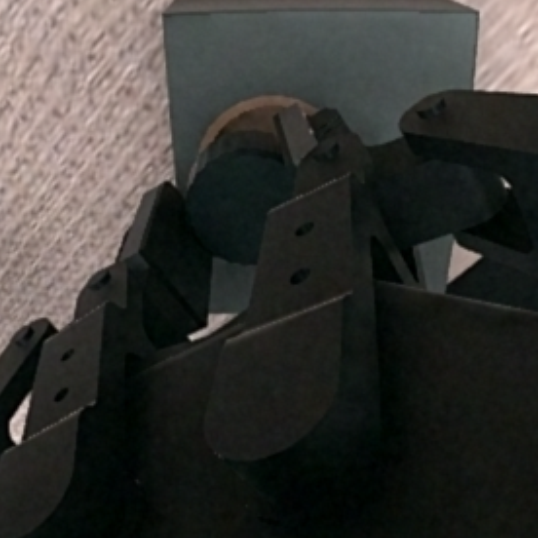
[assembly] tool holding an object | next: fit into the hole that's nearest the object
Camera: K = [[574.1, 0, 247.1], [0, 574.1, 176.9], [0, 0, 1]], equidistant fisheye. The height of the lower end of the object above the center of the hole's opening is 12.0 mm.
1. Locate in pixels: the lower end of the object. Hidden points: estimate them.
(250, 188)
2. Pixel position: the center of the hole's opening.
(272, 167)
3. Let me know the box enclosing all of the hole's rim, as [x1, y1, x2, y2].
[206, 105, 336, 224]
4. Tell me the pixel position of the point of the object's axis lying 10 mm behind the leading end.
(250, 204)
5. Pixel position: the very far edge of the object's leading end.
(254, 242)
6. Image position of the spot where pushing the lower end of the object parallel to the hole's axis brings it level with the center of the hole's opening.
(249, 169)
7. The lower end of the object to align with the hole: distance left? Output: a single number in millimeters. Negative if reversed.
-6
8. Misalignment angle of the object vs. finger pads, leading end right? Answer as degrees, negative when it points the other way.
0
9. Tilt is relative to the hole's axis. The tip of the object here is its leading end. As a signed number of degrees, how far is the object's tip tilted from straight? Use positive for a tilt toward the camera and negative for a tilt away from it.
-4°
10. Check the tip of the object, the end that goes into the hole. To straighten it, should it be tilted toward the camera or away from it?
Toward the camera
